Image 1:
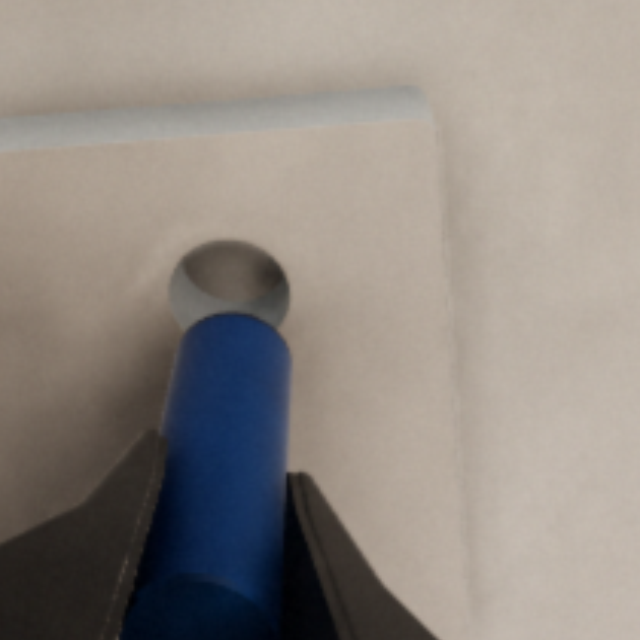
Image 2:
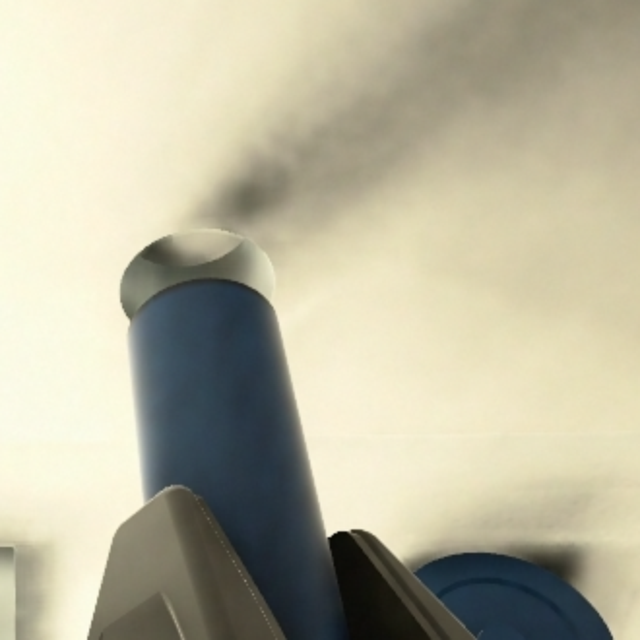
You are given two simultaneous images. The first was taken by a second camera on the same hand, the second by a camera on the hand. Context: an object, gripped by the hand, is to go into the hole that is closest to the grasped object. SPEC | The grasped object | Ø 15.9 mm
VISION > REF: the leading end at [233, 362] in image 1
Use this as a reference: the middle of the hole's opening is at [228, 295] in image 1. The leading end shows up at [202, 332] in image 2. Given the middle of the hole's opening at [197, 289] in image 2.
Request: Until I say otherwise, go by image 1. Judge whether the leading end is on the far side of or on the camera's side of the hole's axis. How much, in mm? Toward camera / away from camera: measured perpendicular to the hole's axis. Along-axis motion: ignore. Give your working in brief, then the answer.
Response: Image 1: leading end at [233, 362], hole at [228, 295]
Image 2: leading end at [202, 332], hole at [197, 289]
Let g be the gap along the axis, d the offset away from image 1's camera, and s the offset to the right in image 1
s ≈ 1.8 mm
In image 1 it looks 8.7 mm out along the axis: 0.48 g + 0.88 d - 0.01 s = 8.7
In image 2 it looks 4.5 mm out along the axis: 0.67 g - 0.68 d - 0.3 s = 4.5
Solving: g = 11.3 mm, d = 3.7 mm
=> Far side, 3.7 mm

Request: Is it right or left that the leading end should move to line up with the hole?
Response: Left
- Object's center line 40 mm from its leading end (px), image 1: [207, 569]
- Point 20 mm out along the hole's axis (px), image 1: [218, 371]
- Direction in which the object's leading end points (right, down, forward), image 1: [0.07, -0.32, 0.94]
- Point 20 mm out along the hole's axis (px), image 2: [217, 421]
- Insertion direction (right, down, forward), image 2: [-0.06, -0.66, 0.75]
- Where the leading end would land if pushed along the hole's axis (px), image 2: [191, 262]
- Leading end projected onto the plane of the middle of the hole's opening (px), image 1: [238, 320]

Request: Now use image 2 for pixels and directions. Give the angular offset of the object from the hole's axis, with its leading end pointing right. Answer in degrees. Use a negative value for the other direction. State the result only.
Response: 0
